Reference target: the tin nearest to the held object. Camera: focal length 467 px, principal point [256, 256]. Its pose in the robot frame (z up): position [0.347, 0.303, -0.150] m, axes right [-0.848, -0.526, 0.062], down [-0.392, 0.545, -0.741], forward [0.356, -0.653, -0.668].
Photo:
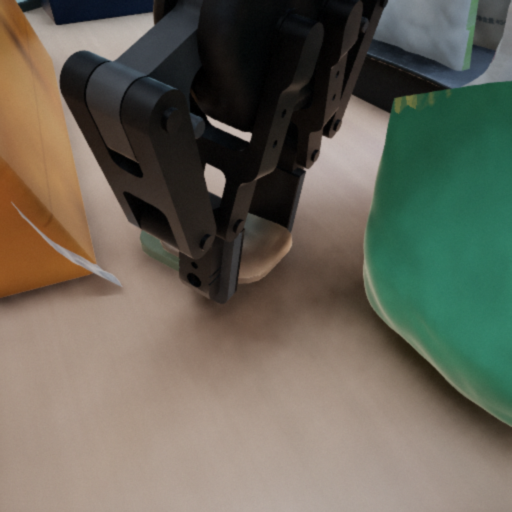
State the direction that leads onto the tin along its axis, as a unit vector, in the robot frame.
[0.00, 0.00, -1.00]
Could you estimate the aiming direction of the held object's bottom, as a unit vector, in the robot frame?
[-0.06, -0.01, -1.00]
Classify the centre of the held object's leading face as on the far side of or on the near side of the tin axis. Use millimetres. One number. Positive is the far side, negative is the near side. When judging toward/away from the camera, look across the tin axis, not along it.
-7.8
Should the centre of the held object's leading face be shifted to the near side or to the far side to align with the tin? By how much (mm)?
7.8 mm to the far side
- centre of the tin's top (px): [202, 237]
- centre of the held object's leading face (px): [225, 242]
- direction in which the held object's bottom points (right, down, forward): [-0.01, 0.76, 0.65]
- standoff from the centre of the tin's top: 4.1 mm
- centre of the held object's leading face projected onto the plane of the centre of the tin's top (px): [225, 249]
